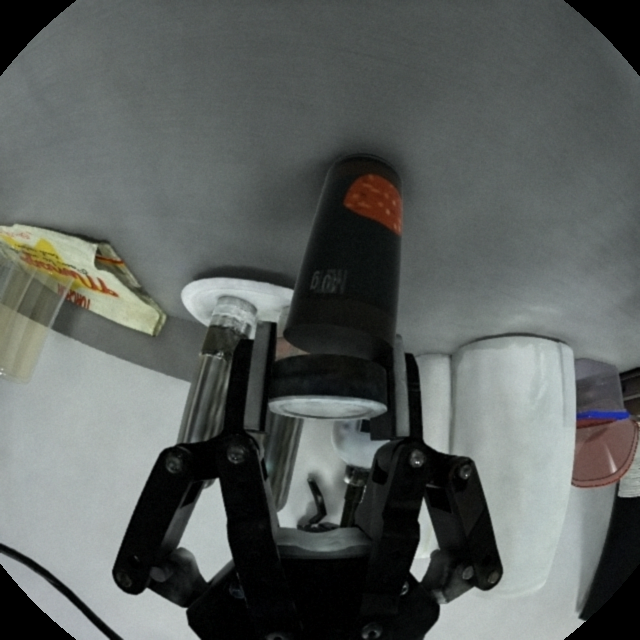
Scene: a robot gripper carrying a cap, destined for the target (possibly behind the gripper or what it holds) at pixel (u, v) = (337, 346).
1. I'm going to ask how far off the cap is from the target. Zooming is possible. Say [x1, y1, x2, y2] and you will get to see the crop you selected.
[230, 280, 420, 470]
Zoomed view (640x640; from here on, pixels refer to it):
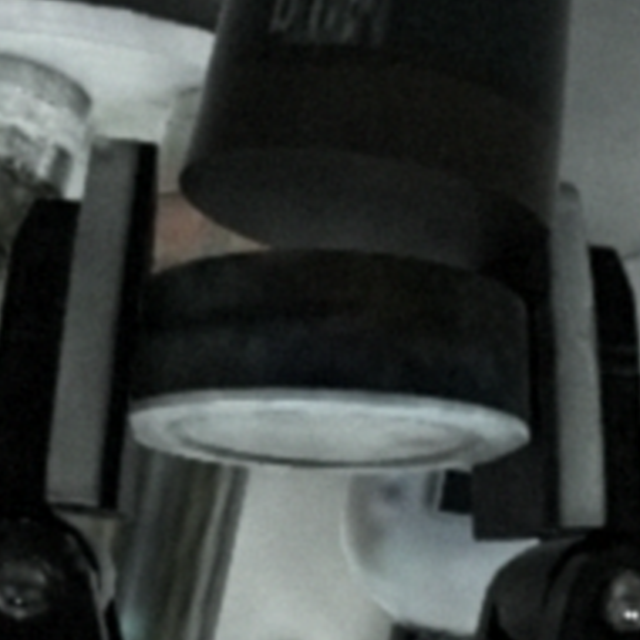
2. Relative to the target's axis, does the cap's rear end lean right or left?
right
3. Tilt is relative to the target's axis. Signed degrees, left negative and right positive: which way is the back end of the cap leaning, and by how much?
+8°
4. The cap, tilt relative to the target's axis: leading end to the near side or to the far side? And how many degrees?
6° to the far side
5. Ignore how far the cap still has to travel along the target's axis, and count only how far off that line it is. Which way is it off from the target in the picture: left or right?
Left
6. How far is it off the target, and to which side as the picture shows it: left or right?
1.7 mm to the left
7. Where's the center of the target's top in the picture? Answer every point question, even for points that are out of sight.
(362, 224)
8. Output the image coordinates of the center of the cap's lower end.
(327, 320)
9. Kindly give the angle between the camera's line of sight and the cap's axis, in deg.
73
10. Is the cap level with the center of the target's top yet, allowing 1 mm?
no
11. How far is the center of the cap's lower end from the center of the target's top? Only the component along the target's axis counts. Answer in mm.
10.9 mm
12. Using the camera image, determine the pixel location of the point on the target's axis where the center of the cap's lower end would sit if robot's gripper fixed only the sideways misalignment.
(344, 323)
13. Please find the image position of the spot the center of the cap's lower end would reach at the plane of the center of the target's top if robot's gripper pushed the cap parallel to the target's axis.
(346, 221)
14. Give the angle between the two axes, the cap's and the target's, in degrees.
10
